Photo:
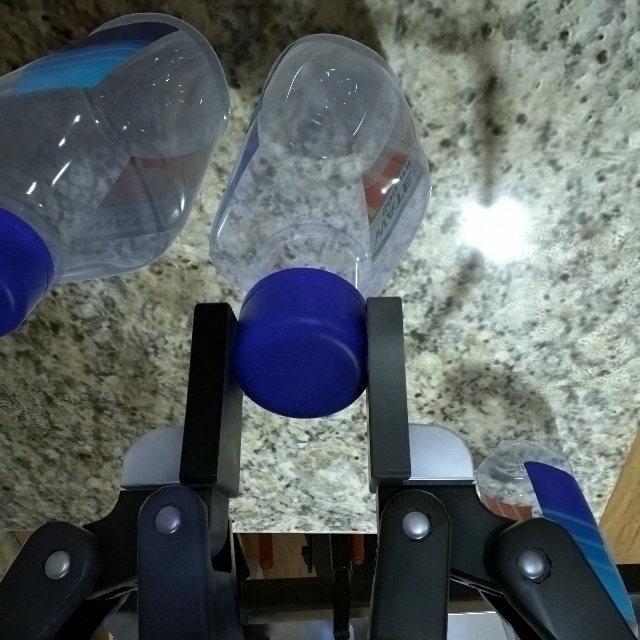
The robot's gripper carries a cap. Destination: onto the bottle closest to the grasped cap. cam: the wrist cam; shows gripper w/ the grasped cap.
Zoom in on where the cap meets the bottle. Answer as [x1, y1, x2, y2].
[220, 190, 410, 380]
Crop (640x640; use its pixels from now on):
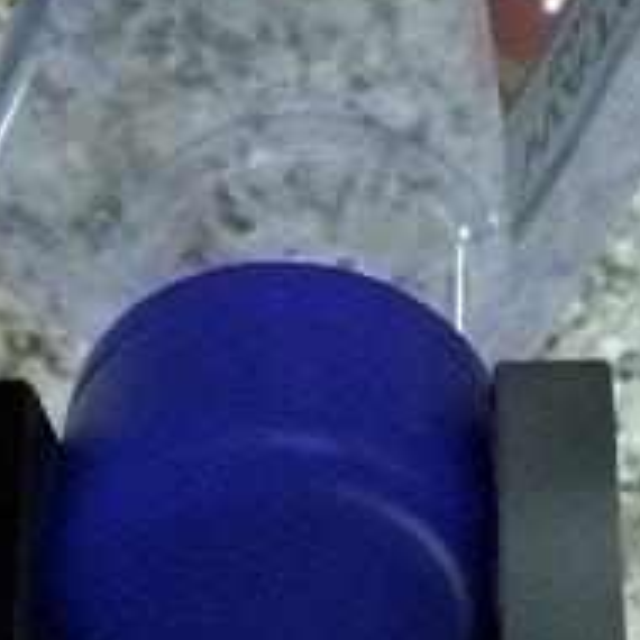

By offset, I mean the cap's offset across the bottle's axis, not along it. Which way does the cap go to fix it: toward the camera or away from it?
Away from the camera, 2 mm.

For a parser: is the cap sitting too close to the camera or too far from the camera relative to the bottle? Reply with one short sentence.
It is too close to the camera.

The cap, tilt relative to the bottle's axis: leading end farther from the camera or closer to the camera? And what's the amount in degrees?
Closer, 1°

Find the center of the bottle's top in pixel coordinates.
[299, 404]

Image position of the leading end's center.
[287, 445]

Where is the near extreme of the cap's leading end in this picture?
[305, 257]

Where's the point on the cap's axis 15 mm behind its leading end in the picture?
[275, 592]

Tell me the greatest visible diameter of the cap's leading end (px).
440 px

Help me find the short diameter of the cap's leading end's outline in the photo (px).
350 px

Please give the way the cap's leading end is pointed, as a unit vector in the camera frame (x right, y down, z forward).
[0.03, -0.62, 0.79]

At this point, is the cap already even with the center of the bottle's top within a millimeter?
No

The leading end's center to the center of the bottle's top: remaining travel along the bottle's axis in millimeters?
8 mm

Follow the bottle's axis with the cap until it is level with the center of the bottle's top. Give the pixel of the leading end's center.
[294, 379]
